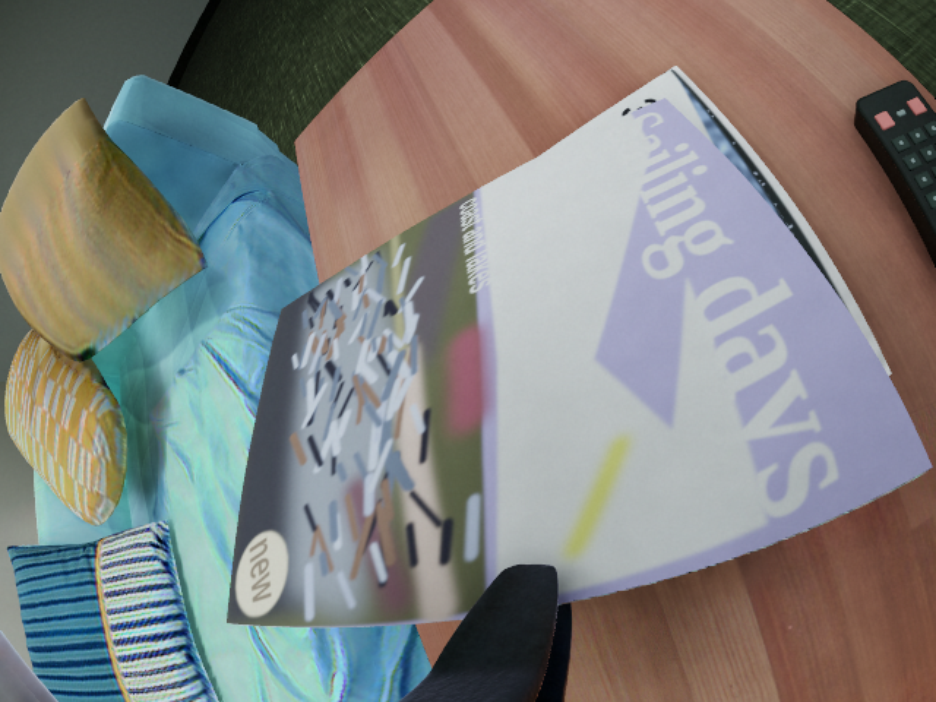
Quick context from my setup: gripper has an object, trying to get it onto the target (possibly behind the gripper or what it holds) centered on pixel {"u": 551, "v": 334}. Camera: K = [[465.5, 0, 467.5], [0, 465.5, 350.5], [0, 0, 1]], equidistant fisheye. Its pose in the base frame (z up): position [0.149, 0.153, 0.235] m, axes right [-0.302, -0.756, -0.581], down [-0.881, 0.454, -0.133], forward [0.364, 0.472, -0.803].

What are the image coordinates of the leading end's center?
(461, 354)

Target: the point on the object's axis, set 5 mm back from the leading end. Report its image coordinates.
(454, 348)

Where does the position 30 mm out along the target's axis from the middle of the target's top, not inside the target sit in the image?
(524, 324)

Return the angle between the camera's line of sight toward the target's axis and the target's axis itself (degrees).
27

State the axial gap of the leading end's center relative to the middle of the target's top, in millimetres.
76.3

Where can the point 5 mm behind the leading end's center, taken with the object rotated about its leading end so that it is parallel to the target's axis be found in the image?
(453, 353)

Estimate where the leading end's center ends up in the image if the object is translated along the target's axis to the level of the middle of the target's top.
(546, 372)

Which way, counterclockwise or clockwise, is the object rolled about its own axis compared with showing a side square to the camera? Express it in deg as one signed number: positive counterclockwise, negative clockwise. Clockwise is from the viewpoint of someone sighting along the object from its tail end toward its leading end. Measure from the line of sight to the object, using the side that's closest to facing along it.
-32

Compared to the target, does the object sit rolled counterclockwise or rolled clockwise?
Clockwise

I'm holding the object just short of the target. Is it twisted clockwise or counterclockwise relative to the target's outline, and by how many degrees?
Clockwise, 2 degrees.

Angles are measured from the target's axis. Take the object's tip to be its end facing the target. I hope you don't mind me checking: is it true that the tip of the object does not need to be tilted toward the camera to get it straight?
Yes

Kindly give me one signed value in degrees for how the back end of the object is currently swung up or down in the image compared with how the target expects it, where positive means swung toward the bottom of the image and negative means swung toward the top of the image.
-22°

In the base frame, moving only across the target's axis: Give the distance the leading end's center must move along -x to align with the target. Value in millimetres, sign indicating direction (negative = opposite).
-17.5

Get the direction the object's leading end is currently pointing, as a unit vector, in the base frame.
[-0.35, 0.17, -0.92]

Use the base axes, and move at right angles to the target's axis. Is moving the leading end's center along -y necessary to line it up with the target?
Yes

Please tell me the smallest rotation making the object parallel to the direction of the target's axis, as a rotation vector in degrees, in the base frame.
[-10, -21, 0]
